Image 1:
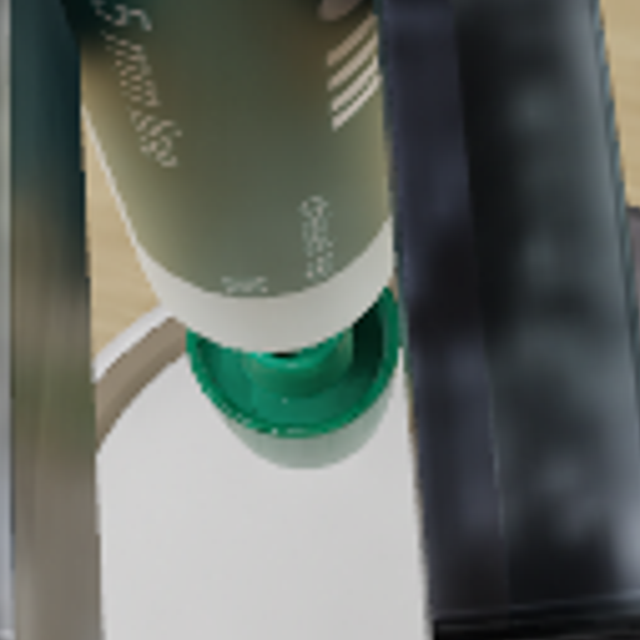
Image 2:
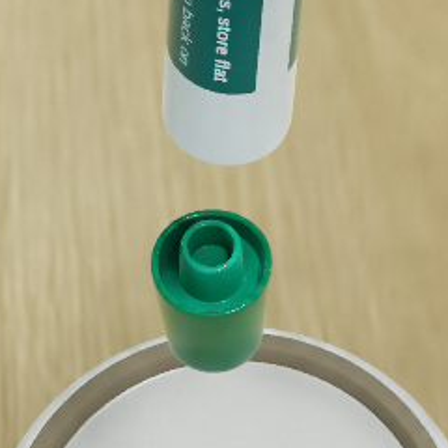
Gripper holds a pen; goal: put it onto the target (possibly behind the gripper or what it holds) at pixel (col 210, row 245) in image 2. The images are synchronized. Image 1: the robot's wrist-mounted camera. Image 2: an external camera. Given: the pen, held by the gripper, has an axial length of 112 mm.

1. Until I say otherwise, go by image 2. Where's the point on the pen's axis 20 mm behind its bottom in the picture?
(233, 30)
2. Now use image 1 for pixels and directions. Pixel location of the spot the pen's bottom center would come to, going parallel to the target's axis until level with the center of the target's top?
(294, 354)
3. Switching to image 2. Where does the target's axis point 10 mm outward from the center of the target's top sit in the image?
(209, 212)
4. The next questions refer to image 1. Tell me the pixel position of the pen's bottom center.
(269, 227)
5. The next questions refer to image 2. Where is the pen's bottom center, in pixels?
(226, 113)
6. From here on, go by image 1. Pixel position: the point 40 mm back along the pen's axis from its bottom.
(233, 44)
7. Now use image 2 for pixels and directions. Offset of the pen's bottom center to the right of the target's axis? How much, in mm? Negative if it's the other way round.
3
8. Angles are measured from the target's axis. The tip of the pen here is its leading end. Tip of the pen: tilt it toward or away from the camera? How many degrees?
Away, 2°
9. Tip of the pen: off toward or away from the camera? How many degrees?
Toward, 2°
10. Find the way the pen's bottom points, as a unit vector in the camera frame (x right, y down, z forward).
[-0.03, 0.59, 0.81]
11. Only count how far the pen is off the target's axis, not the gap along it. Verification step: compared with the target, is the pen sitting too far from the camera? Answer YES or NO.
YES
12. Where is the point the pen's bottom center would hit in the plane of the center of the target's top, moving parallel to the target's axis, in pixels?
(230, 238)
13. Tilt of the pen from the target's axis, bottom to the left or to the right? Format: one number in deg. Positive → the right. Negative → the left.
-4
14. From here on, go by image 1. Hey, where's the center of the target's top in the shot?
(290, 318)
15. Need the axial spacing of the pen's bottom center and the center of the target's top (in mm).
36 mm
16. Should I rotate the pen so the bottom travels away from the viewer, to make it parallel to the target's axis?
no
